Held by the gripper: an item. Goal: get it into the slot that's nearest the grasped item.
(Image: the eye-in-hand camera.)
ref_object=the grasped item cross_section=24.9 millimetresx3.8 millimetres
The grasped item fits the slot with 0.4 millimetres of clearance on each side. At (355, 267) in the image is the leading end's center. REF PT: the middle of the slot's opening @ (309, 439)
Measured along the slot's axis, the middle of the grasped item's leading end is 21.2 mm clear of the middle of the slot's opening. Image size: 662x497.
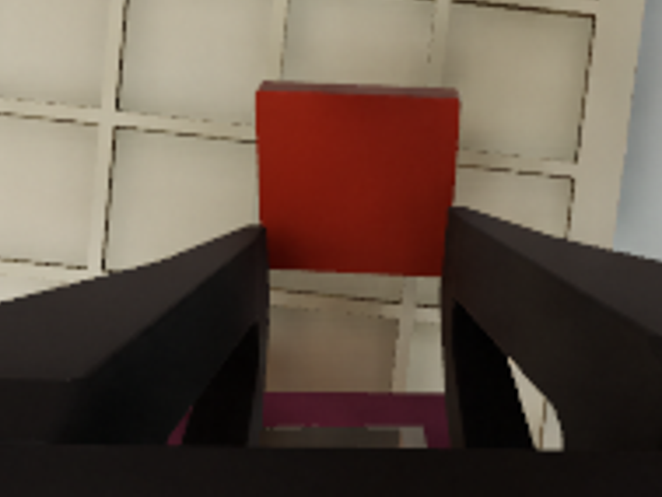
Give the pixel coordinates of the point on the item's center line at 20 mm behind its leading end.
(357, 127)
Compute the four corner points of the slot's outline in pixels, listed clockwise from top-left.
(214, 428), (400, 428), (404, 450), (213, 451)
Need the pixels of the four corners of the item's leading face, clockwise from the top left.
(265, 255), (447, 264), (447, 278), (261, 269)
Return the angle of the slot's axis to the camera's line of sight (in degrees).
49 degrees
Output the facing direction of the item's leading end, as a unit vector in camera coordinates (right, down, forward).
[-0.02, 0.86, 0.51]
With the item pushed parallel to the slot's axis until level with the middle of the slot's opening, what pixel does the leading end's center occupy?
(345, 391)
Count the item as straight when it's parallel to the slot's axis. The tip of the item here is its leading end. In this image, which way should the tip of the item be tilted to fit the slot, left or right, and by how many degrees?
Left, 3 degrees
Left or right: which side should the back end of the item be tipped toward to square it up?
Right
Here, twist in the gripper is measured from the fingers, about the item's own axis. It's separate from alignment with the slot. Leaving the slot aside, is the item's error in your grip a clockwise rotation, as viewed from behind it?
Yes
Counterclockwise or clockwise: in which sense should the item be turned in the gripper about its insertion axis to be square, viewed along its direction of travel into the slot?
Counterclockwise
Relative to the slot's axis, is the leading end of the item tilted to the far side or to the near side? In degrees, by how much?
0 degrees
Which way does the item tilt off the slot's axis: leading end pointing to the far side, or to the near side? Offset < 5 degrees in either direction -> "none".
none
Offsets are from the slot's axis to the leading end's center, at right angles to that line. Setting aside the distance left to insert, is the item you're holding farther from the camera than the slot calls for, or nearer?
Farther
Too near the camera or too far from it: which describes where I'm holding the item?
Too far from it.
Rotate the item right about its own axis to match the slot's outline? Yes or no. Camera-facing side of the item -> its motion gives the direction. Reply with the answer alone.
Yes
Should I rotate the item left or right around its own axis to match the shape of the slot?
Right
